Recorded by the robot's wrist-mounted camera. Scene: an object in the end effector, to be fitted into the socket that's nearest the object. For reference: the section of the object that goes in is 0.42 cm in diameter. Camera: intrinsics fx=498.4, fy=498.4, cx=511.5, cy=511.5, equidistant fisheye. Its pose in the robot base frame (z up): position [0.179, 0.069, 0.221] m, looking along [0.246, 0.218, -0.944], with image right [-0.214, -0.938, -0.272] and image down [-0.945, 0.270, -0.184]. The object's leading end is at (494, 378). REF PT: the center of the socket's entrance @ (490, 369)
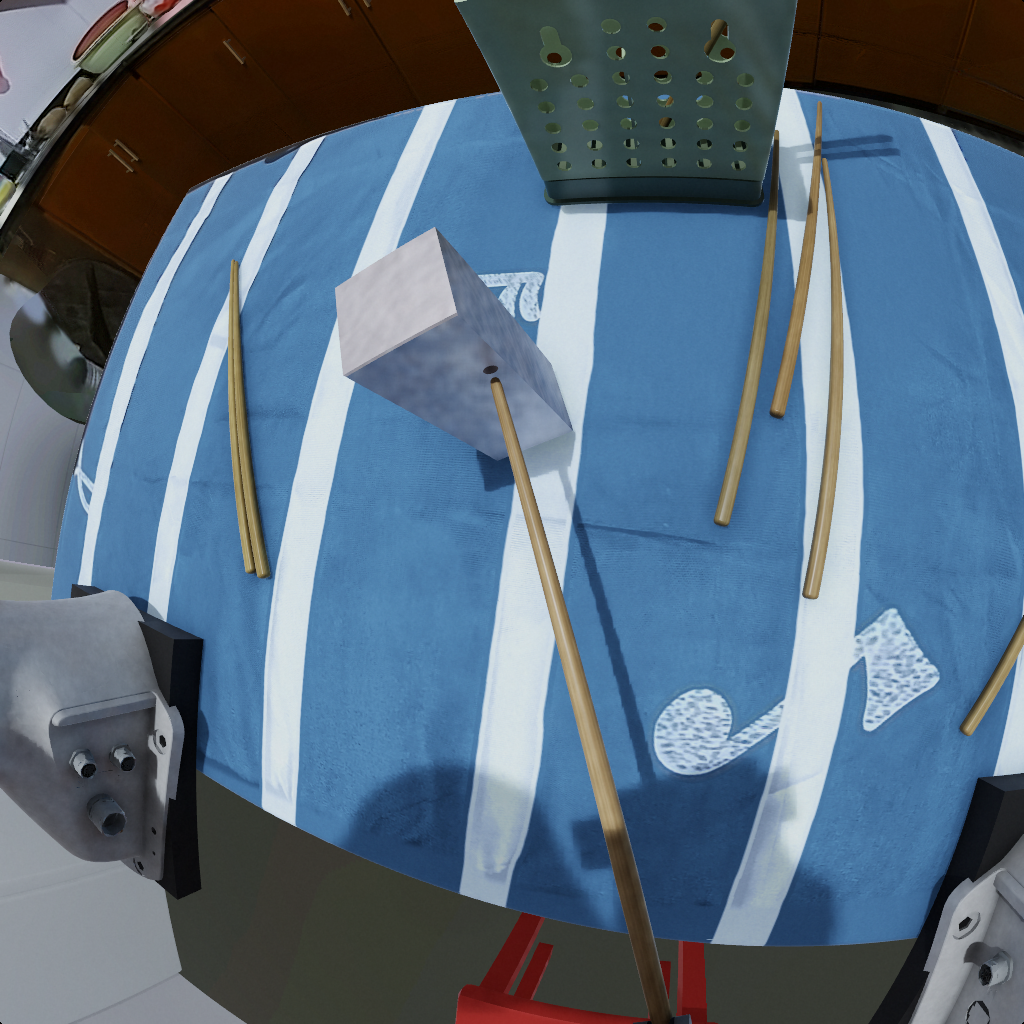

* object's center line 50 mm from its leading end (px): (533, 519)
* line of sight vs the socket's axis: 59°
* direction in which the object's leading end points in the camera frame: [-0.24, -0.93, 0.27]
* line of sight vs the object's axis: 59°
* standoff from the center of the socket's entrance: 2 mm
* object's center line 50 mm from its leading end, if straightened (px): (533, 520)
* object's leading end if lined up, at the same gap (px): (491, 374)
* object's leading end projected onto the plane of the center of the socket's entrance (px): (493, 374)
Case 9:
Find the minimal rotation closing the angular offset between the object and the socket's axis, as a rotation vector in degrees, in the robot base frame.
[0, -1, 0]
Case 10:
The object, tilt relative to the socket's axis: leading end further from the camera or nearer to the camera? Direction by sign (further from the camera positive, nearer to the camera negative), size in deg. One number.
1
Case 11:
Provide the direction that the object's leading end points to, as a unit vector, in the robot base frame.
[1.00, 0.04, -0.02]
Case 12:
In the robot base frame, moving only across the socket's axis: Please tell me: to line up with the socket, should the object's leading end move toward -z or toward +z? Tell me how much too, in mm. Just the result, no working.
+z, 3 mm
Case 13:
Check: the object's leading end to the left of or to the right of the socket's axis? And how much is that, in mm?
0 mm
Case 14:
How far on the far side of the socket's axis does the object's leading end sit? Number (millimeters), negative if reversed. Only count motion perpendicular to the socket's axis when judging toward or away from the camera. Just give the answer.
3
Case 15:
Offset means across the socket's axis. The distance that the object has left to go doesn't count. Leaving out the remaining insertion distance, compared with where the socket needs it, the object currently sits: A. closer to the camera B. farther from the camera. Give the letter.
B
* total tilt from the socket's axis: 1°
